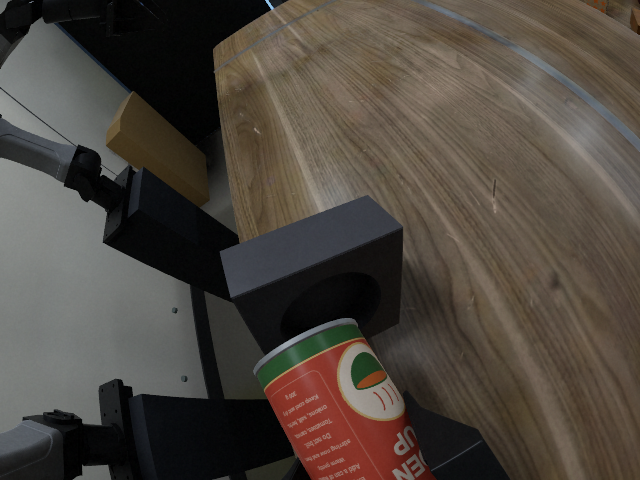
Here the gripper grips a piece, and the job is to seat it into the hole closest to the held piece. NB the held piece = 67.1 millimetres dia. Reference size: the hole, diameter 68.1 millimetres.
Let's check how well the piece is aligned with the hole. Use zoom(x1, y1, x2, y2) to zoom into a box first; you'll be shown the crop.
zoom(150, 150, 480, 480)
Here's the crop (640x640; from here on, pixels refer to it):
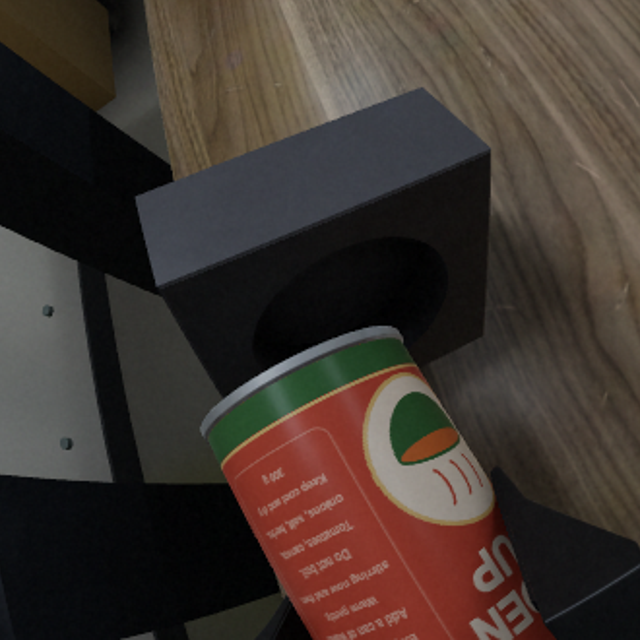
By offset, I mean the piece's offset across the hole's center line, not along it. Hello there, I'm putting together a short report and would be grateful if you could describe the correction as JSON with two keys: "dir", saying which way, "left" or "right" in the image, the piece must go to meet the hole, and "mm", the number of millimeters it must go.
{"dir": "right", "mm": 24}
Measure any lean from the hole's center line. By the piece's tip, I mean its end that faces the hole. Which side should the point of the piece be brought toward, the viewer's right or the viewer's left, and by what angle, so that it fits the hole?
The viewer's right, 1.8°
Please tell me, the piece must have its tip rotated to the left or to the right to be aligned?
To the right.
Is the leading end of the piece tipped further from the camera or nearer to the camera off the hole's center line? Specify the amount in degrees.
Nearer, 18.1 degrees
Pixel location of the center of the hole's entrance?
[355, 320]
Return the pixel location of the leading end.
[302, 386]
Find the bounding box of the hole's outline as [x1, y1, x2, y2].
[252, 237, 448, 388]
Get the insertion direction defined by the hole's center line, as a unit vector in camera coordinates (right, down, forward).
[-0.38, -0.54, 0.75]
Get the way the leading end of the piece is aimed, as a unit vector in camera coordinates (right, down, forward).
[-0.47, -0.73, 0.50]
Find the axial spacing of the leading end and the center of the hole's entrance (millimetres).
13 mm
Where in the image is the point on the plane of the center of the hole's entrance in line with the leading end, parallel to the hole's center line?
[287, 355]
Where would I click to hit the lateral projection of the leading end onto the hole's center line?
[373, 350]
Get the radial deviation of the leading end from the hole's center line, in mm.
24 mm
